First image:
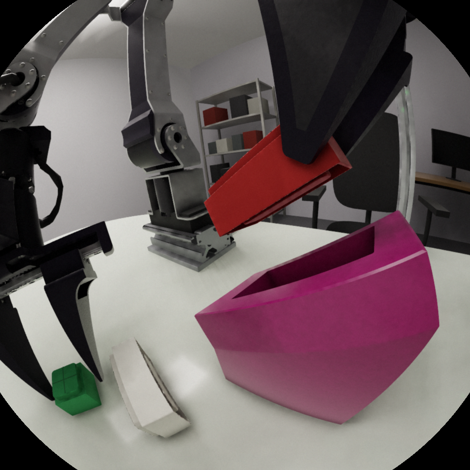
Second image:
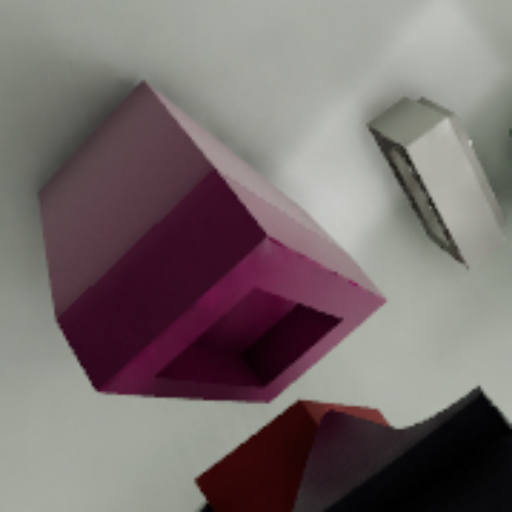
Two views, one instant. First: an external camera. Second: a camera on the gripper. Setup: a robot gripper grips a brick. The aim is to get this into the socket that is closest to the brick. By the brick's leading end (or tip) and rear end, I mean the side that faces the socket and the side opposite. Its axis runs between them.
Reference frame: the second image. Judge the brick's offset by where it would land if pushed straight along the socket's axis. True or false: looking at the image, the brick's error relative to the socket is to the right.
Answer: False

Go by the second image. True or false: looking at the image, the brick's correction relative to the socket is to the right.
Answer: True

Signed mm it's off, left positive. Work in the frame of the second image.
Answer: 7.1 mm

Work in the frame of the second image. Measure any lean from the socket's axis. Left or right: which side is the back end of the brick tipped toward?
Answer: Left

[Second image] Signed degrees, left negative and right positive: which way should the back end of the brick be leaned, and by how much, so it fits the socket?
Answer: +2°

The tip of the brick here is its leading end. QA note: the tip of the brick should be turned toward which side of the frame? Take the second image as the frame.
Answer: Left

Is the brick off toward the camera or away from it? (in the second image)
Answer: toward
